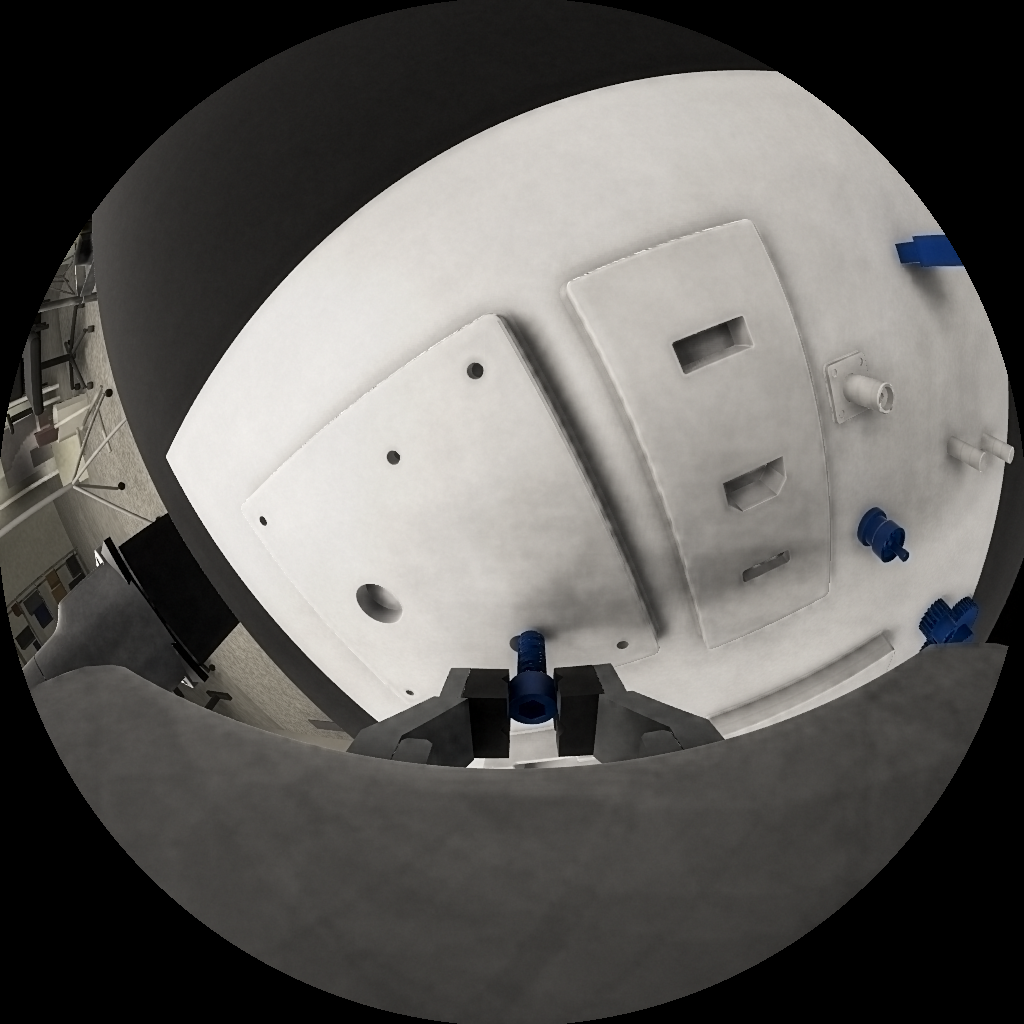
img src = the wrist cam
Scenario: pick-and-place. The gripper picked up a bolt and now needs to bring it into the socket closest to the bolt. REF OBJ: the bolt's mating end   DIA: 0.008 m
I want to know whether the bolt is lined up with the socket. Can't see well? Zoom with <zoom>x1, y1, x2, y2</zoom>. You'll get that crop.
<zoom>420, 560, 600, 740</zoom>
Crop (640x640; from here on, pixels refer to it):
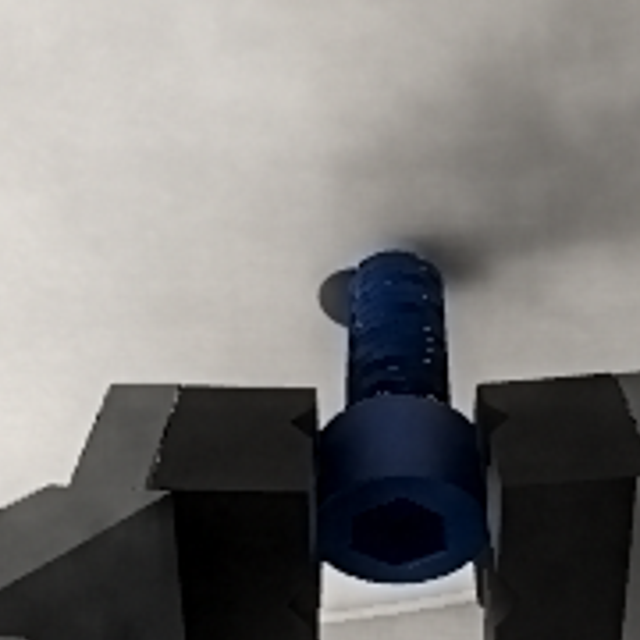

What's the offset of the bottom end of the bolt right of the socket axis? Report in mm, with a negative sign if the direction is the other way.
2.2

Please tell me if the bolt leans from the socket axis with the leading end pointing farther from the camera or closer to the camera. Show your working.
If it were straight, the bolt would be seen about 47° from end-on
It's seen about 39° from end-on
Its tail end leans 47 - 39 = 8° closer to the camera, so its leading end points farther from the camera
Answer: farther

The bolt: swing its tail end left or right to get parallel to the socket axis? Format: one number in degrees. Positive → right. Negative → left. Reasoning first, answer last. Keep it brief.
Leading end at (396, 283)
20 mm back along its center line: (398, 450)
If it were straight, that would be at (370, 471)
The difference has a component of 24.0 px right
At about 13.53 px/mm, that's 24.0 / 13.53 = 1.8 mm
Its tail end leans asin(1.8 / 20) = 5° that way, so its leading end points left
Answer: -5

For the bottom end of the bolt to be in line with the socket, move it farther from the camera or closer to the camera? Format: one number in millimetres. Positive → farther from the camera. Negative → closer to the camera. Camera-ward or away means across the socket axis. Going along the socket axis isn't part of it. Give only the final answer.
5.8

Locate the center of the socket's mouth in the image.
(368, 301)

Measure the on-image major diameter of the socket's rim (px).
99 px

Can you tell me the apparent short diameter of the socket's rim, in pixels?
64 px

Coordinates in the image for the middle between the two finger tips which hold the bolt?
(396, 457)

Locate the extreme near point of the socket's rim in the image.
(372, 268)

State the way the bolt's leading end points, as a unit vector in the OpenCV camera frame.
[0.03, -0.32, 0.95]

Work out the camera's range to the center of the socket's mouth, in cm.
11.7 cm

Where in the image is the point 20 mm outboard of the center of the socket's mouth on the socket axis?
(340, 480)

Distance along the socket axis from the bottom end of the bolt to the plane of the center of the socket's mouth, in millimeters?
2.6 mm

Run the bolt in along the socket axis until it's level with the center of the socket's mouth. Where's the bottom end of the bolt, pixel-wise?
(398, 262)
